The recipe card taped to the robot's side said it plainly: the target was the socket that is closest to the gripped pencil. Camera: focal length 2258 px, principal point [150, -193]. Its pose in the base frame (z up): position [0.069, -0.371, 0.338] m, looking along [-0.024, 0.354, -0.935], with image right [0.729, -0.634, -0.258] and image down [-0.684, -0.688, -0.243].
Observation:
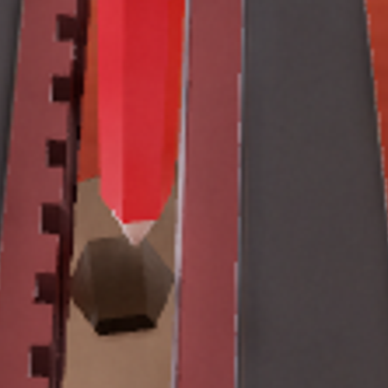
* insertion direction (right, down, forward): [0.01, 0.45, 0.89]
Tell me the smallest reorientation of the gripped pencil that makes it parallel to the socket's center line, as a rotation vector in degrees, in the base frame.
[1, -3, 0]
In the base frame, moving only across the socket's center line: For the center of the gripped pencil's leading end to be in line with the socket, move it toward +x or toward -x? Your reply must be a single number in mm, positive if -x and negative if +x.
3.4
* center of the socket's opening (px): [120, 284]
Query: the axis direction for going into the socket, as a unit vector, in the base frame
[-0.32, 0.00, -0.95]
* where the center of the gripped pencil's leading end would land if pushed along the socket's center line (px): [136, 255]
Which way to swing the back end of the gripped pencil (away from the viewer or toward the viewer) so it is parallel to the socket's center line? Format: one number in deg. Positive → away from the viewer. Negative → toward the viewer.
-3
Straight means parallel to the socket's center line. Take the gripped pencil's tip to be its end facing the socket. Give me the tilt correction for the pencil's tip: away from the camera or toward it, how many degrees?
Away from the camera, 3°
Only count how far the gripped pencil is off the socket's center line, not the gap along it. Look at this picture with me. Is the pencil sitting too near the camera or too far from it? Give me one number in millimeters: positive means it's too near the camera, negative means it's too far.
-3.3 mm
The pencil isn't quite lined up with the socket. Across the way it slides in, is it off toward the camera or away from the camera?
away
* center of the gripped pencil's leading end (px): [135, 244]
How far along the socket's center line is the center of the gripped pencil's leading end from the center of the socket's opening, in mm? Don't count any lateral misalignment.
Unclear from nearly end-on: roughly 0 to 9 mm. A look from the side would help.
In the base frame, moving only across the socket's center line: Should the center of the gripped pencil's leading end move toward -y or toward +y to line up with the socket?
-y
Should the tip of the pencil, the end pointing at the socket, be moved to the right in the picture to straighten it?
Yes
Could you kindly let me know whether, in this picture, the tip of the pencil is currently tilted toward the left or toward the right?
The tip is tilted toward the left.
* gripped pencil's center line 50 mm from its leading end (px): [139, 78]
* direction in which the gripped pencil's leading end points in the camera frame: [-0.01, 0.49, 0.87]
